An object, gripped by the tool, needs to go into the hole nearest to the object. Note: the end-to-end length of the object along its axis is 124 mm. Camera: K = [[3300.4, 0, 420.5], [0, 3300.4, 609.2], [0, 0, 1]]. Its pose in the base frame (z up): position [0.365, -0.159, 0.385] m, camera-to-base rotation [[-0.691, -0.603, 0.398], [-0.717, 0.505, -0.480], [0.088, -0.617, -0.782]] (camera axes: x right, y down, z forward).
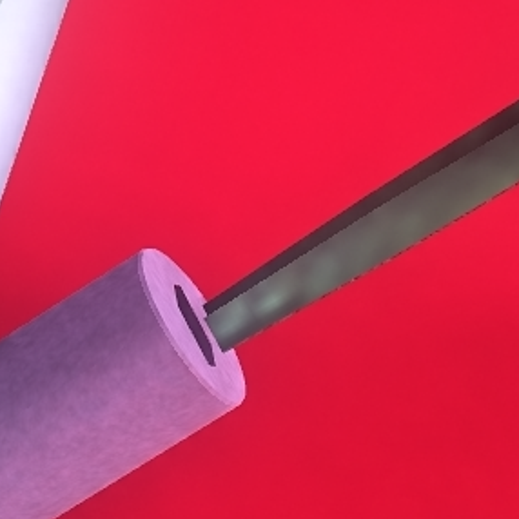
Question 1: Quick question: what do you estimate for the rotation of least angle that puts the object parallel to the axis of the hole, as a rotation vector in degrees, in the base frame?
[-7, 0, -4]
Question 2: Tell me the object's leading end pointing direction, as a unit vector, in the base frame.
[0.33, 0.81, -0.48]
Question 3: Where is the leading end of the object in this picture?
(211, 330)
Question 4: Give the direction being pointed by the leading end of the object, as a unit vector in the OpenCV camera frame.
[-0.85, 0.51, 0.12]
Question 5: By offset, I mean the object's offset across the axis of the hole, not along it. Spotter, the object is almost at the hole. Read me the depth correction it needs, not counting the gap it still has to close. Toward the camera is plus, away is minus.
-2 mm
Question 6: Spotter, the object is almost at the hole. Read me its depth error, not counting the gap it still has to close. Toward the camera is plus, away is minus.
+2 mm
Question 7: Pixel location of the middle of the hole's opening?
(194, 325)
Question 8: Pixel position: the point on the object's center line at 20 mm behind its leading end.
(345, 248)
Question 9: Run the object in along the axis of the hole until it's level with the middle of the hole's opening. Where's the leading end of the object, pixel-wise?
(198, 338)
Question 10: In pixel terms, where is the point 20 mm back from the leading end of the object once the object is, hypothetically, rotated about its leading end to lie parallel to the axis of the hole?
(342, 248)
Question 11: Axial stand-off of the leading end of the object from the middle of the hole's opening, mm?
2 mm
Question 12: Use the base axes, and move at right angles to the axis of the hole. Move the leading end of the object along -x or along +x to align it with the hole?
+x
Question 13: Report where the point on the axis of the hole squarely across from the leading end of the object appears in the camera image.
(207, 317)
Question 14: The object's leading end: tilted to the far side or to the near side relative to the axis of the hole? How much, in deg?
8 degrees to the near side
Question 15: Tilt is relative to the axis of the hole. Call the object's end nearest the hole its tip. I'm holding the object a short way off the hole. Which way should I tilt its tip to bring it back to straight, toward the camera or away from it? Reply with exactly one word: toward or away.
away
